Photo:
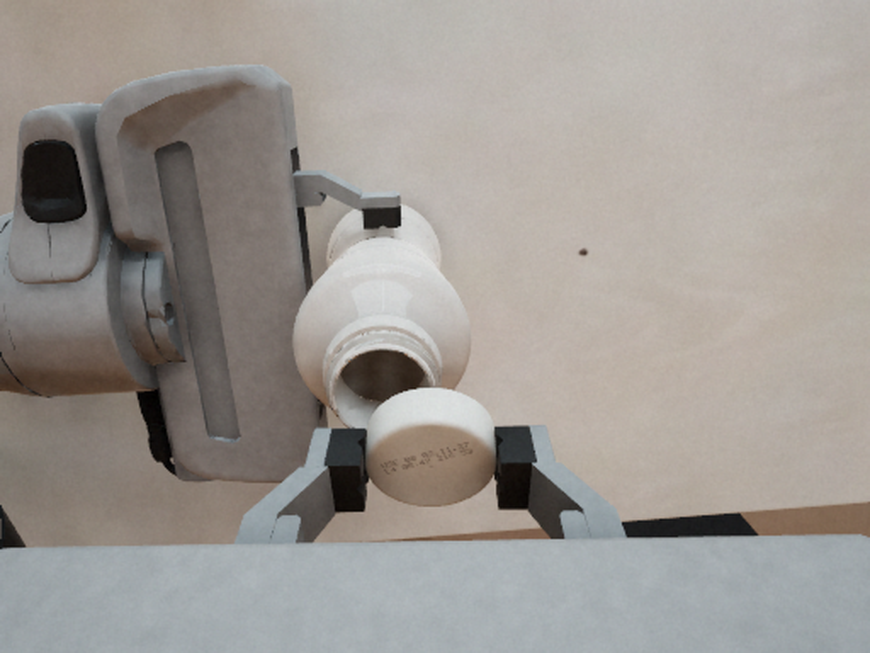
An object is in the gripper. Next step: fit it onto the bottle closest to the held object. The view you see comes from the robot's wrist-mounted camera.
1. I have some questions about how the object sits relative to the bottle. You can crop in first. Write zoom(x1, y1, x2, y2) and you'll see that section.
zoom(230, 230, 590, 590)
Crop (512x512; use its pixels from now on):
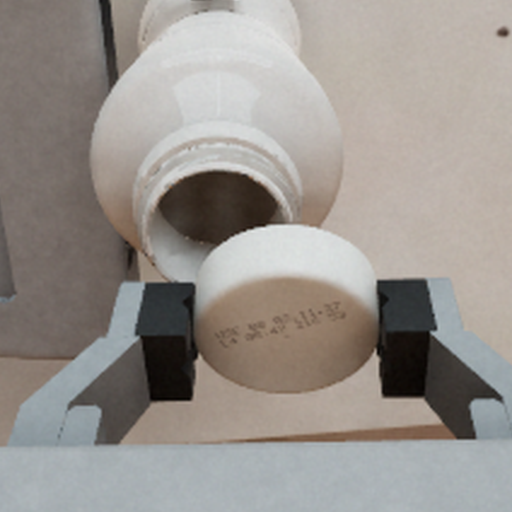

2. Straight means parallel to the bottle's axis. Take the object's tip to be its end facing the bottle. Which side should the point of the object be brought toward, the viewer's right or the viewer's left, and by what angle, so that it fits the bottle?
The viewer's left, 5°

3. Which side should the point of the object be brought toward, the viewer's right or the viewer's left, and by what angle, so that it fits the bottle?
The viewer's left, 5°

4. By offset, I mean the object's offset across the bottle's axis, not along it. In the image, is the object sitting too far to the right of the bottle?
Yes

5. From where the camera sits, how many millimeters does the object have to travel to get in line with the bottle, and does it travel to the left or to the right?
14.0 mm, to the left

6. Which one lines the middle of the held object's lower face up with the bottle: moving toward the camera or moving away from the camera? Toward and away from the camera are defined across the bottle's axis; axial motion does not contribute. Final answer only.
Toward

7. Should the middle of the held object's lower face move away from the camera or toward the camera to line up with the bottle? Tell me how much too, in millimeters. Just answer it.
Toward, 9.5 mm

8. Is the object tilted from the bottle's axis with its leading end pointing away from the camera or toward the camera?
Toward

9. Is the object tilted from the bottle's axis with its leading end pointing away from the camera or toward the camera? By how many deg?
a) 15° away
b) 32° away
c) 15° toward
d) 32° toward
c

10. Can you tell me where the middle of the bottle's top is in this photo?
(217, 234)

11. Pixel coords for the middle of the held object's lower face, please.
(286, 290)

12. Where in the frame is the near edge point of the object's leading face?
(282, 223)

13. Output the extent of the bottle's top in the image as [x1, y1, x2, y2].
[141, 164, 293, 299]

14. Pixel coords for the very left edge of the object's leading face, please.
(196, 292)

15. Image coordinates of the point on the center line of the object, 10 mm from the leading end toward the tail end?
(286, 327)

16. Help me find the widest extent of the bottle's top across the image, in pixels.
153 px

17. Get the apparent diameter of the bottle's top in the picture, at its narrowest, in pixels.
134 px

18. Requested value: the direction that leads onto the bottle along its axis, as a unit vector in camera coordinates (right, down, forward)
[-0.08, -0.36, 0.93]

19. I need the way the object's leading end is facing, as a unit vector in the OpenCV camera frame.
[-0.01, -0.59, 0.81]

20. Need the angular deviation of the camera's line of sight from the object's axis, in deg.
46°

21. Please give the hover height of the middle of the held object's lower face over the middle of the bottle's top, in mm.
9.9 mm

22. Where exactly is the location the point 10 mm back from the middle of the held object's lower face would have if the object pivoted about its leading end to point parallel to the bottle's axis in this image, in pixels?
(290, 317)

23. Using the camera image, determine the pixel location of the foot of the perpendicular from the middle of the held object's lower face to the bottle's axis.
(217, 256)

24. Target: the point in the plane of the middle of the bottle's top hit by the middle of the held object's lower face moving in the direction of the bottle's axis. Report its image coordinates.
(283, 267)
